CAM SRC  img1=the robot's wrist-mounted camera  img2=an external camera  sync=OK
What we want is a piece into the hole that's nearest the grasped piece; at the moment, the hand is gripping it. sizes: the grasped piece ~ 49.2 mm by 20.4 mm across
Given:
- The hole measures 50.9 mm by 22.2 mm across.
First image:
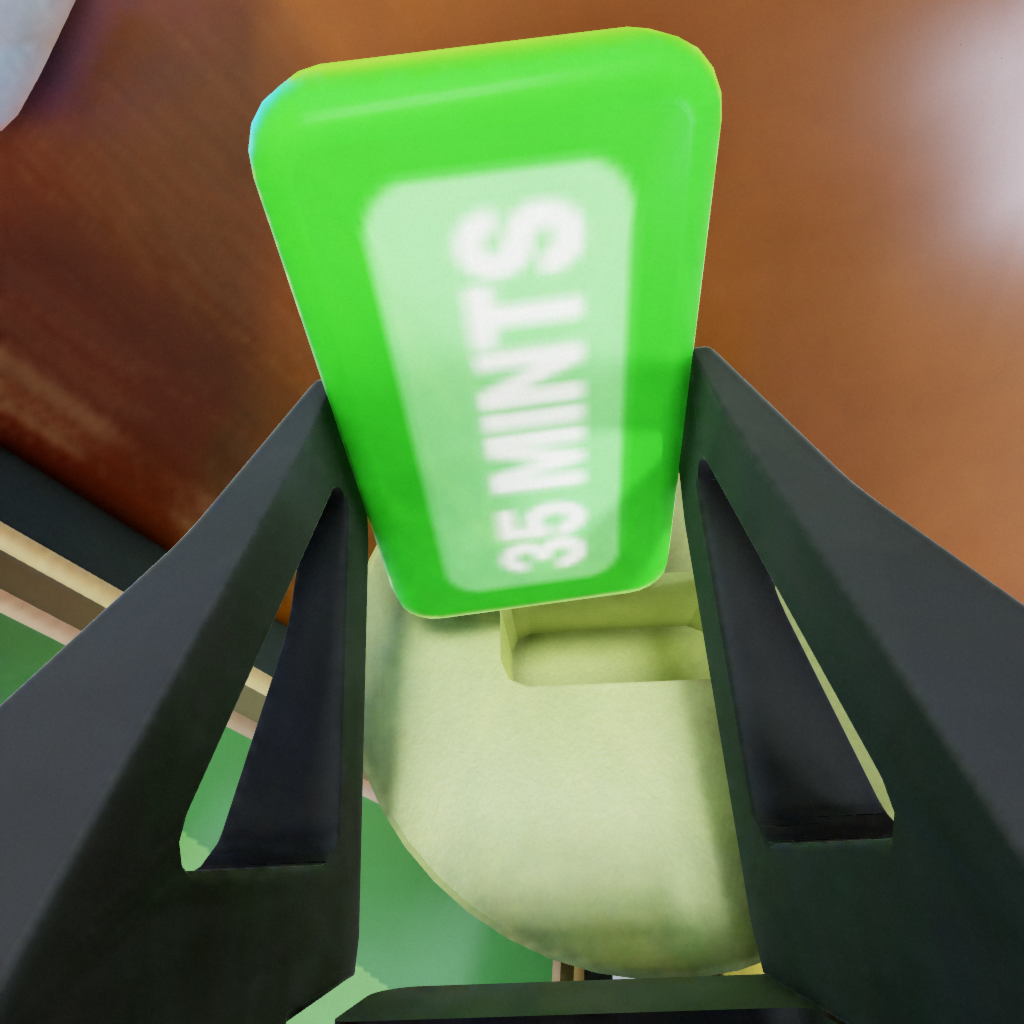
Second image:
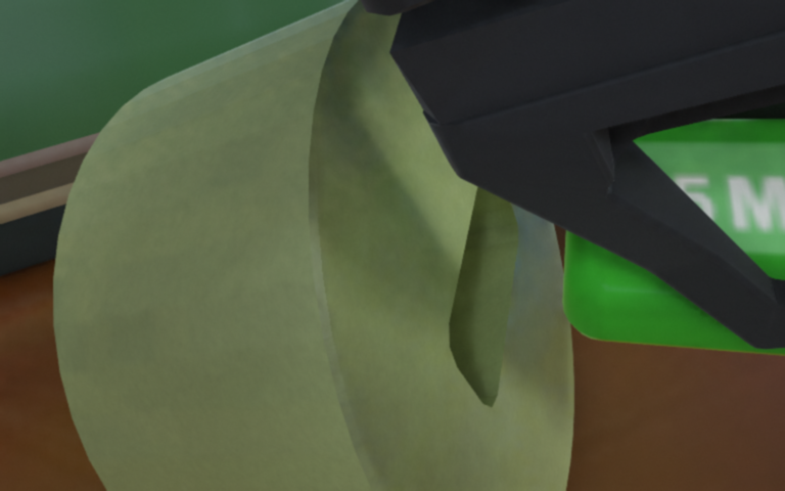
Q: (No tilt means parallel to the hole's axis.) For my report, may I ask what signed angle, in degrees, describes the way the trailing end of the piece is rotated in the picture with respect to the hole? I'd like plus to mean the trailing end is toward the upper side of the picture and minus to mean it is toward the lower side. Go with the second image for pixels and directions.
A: -13°

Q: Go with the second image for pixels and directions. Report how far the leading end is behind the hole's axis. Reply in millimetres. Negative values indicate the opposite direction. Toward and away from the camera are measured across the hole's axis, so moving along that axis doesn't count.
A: +18.3

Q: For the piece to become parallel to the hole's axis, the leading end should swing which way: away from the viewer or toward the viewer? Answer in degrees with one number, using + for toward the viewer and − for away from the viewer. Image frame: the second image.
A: -14

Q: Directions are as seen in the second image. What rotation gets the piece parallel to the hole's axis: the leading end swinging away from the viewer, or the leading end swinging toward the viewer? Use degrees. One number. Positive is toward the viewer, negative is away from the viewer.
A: -14

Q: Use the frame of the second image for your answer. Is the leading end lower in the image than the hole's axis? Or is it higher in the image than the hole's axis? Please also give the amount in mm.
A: 7.8 mm higher

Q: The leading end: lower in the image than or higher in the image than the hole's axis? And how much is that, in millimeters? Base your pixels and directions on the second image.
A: 7.8 mm higher

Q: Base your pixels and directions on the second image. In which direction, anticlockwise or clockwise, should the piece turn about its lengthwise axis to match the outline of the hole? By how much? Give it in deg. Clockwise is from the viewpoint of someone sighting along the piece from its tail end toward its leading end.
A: 6° clockwise

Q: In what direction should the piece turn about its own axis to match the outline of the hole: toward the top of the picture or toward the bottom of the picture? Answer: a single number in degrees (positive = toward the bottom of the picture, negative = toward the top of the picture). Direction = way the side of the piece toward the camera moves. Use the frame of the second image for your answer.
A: -6
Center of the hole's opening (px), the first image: [626, 626]
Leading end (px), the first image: [530, 574]
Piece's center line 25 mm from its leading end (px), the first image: [519, 472]
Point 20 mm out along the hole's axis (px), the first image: [637, 589]
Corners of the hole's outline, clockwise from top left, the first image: [499, 581], [744, 568], [768, 676], [501, 687]
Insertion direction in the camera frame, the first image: [0.07, 0.48, 0.88]
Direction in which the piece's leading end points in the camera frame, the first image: [0.09, 0.74, 0.67]
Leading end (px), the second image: [566, 222]
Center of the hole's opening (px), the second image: [489, 275]
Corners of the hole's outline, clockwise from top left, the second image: [484, 152], [520, 224], [494, 419], [443, 348]
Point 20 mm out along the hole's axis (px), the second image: [591, 258]
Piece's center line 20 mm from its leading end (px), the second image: [667, 226]
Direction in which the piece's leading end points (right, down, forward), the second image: [-0.97, -0.05, 0.26]
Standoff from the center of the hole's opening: 12.3 mm
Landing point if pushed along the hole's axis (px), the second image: [511, 233]
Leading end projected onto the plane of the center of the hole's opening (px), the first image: [532, 597]

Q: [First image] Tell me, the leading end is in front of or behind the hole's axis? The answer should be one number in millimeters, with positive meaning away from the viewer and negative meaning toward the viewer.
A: +4.1

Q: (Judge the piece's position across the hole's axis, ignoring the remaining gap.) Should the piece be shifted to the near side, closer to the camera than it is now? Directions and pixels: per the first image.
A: Yes

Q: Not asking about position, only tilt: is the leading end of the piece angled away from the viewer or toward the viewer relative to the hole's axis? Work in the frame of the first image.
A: Toward
